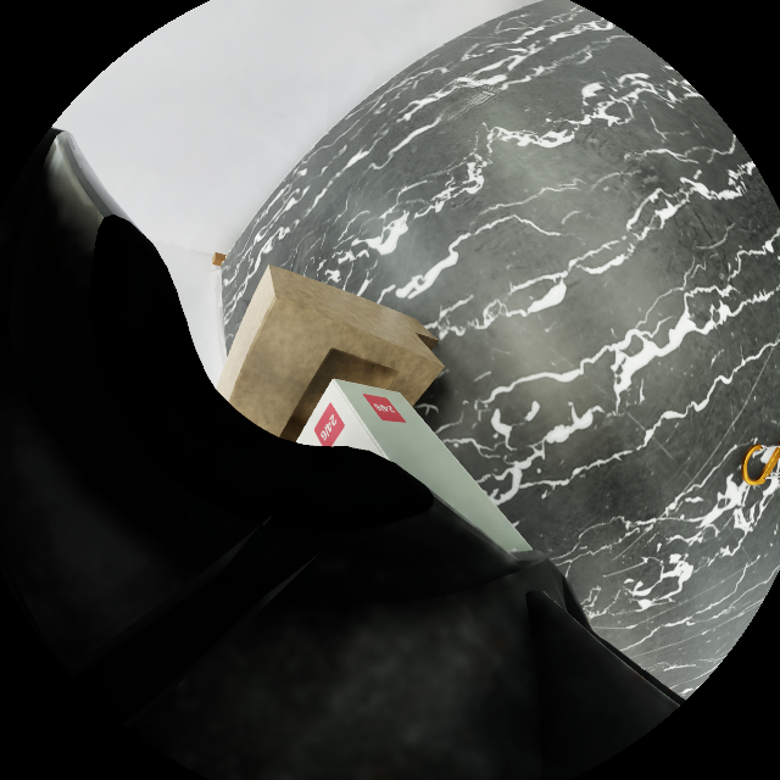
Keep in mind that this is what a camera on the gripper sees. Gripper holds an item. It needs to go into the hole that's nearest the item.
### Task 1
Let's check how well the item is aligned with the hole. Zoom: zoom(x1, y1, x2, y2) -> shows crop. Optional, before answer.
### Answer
zoom(250, 300, 510, 560)
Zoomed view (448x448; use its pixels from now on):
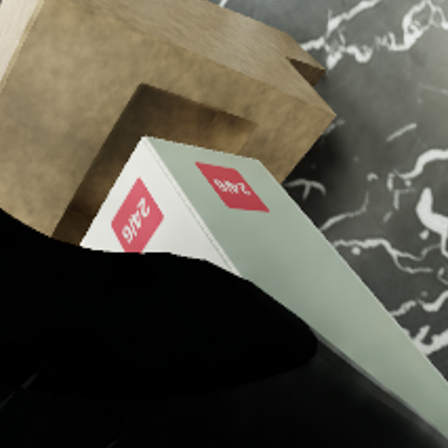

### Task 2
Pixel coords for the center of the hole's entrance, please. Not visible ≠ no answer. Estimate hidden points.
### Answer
(148, 187)

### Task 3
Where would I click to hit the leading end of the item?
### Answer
(149, 235)

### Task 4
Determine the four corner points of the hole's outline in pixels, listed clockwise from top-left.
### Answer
(140, 81), (259, 123), (155, 260), (45, 246)

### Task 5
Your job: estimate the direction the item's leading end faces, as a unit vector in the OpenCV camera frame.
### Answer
[-0.52, -0.62, 0.59]

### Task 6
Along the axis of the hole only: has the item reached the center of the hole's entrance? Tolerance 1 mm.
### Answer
no

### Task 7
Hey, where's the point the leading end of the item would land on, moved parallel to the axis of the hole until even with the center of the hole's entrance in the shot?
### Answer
(133, 194)

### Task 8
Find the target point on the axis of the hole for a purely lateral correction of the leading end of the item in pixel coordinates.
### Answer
(165, 227)

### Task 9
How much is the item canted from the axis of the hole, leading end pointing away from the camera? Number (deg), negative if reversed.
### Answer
-2

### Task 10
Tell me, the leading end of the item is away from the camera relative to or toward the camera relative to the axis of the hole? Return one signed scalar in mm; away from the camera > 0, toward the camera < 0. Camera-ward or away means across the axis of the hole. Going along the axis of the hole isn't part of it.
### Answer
+0.3

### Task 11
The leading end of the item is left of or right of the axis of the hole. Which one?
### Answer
left

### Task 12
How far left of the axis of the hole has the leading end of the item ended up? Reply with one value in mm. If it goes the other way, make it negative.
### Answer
+4.2

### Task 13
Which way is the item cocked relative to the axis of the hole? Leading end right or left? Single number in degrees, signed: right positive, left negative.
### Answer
-7

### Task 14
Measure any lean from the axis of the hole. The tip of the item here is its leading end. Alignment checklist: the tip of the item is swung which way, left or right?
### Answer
left

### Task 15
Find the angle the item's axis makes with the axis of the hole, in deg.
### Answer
8°
